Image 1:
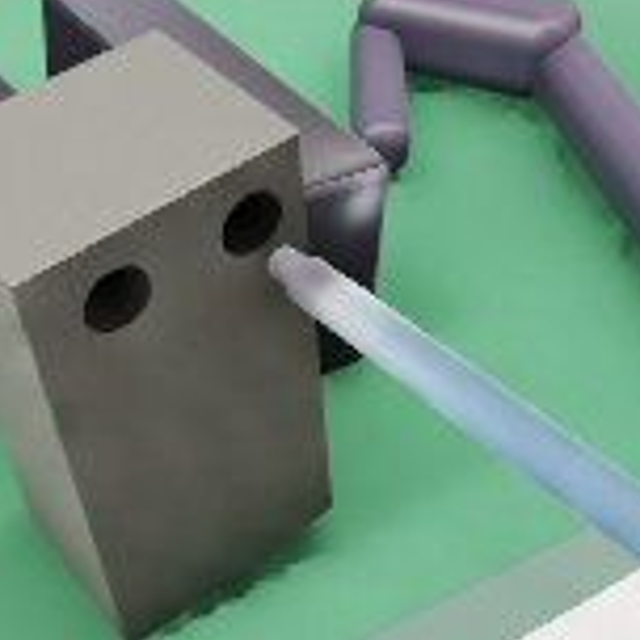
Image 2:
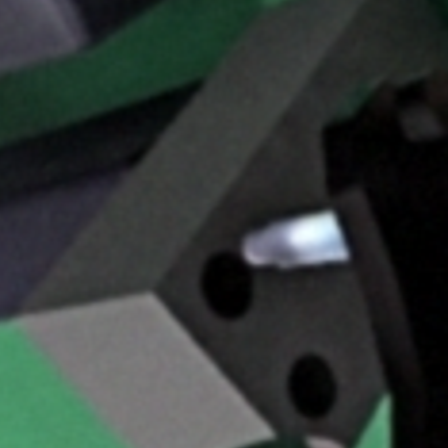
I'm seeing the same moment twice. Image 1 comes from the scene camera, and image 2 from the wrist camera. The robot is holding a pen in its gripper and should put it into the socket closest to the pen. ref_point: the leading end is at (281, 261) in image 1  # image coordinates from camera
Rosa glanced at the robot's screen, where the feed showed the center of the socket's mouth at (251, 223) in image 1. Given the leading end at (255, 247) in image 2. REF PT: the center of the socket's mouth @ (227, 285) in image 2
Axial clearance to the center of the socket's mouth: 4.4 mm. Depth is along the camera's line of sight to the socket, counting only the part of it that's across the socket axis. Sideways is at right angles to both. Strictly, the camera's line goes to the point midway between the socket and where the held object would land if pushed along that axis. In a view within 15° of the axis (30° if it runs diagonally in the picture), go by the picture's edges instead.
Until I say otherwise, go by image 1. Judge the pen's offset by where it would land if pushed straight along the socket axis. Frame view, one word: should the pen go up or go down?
up
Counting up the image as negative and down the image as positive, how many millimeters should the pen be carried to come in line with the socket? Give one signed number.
-1.7 mm
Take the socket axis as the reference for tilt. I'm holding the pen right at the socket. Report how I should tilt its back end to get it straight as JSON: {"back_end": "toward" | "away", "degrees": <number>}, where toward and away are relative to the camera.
{"back_end": "away", "degrees": 5}
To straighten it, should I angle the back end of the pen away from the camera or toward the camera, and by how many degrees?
Away from the camera, 5 degrees
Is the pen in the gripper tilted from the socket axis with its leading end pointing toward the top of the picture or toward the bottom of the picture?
Down
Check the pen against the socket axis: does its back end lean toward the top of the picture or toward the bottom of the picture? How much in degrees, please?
3° up
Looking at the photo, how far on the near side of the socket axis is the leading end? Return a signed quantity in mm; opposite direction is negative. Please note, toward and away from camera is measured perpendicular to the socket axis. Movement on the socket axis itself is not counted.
-7.0
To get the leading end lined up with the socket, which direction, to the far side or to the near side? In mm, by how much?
7.0 mm to the near side
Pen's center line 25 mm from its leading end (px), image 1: (378, 332)
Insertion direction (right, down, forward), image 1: [-0.60, -0.50, 0.63]
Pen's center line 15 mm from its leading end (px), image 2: (311, 239)
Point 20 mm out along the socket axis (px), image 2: (307, 269)
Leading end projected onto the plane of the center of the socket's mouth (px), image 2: (239, 251)
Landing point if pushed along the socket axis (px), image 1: (265, 248)
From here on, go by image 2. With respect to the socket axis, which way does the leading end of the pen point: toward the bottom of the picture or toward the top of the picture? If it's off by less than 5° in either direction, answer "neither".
neither
